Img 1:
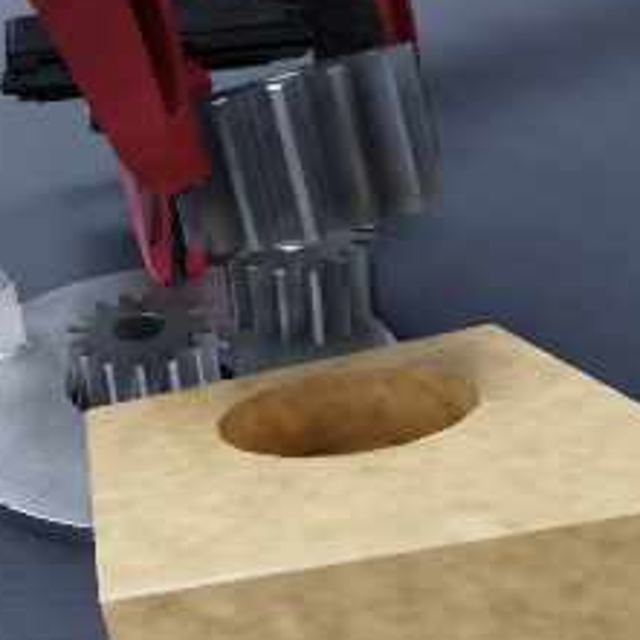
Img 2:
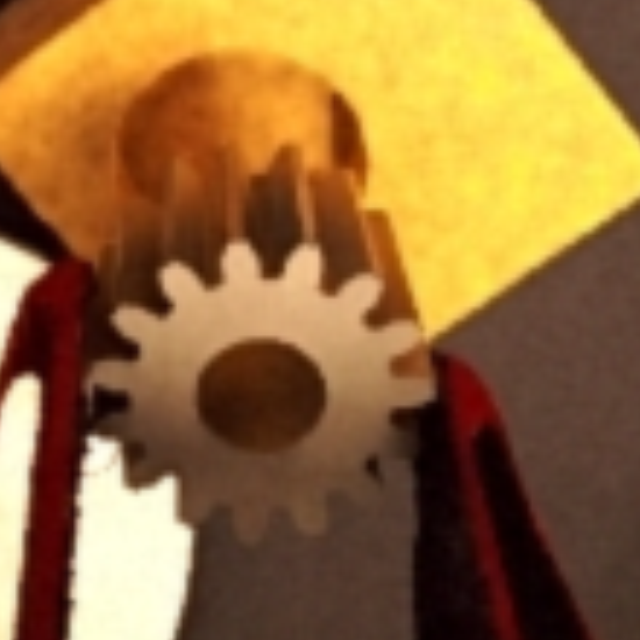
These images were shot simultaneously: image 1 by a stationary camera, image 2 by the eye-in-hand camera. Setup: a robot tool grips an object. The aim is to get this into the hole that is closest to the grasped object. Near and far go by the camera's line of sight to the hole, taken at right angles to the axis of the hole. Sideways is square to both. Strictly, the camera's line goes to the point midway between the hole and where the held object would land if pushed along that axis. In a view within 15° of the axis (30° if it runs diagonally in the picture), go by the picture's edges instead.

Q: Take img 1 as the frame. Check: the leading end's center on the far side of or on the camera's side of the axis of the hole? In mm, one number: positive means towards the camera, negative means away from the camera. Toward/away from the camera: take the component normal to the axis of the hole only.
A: +1
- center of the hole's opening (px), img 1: (341, 409)
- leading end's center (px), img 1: (311, 218)
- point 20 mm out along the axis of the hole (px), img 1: (317, 305)
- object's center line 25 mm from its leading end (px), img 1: (277, 80)
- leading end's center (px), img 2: (250, 275)
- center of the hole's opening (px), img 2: (239, 168)
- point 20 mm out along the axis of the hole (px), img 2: (245, 231)
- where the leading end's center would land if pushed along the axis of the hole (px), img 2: (240, 154)
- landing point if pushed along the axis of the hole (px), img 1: (355, 409)
